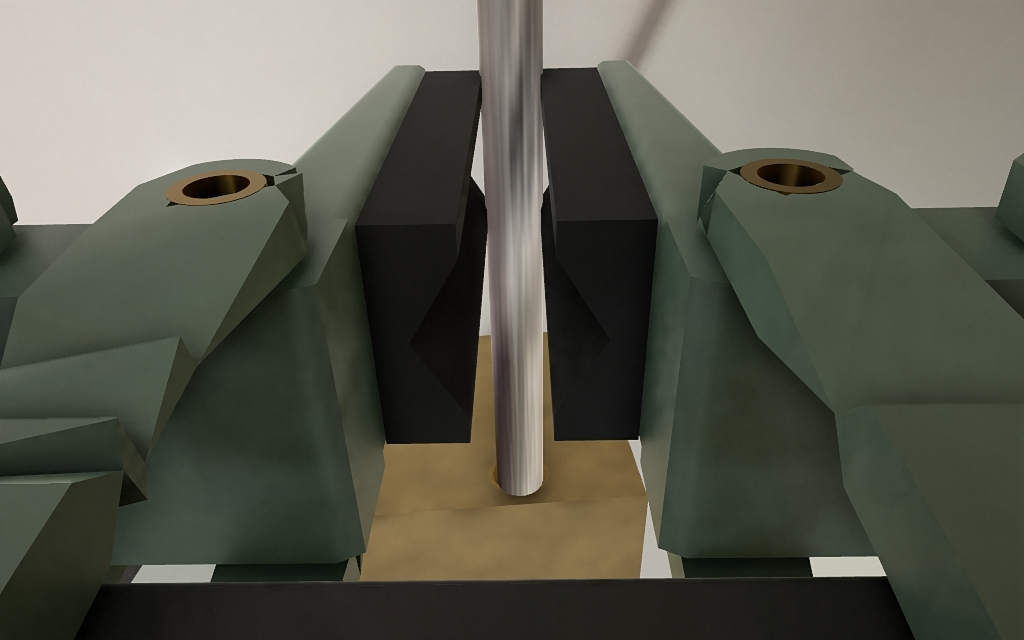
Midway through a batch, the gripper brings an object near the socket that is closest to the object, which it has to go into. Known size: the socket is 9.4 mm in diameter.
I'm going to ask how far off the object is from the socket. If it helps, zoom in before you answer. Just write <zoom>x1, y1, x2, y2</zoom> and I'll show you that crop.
<zoom>400, 320, 640, 560</zoom>
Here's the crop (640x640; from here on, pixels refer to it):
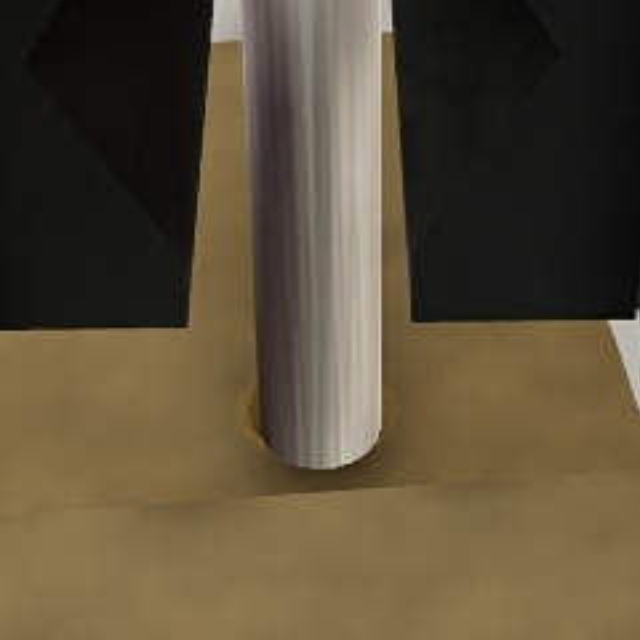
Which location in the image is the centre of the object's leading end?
(319, 428)
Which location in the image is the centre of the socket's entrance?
(316, 408)
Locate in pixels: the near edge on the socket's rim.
(316, 457)
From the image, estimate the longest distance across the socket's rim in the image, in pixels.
137 px
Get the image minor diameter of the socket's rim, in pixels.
94 px
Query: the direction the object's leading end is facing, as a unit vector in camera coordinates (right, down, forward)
[0.02, 0.86, 0.51]
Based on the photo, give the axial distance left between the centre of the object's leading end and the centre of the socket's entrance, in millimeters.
1 mm
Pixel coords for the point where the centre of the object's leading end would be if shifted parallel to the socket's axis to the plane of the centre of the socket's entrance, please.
(320, 441)
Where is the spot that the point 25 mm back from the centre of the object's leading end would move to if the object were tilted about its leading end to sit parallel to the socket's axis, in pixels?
(316, 119)
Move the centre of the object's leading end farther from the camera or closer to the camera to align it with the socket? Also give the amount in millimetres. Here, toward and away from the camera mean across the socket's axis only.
farther, 3 mm
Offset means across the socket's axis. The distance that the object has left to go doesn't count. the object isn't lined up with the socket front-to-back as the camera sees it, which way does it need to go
back, away from the camera
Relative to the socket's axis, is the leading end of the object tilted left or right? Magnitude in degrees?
0°
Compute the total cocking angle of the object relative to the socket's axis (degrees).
1°
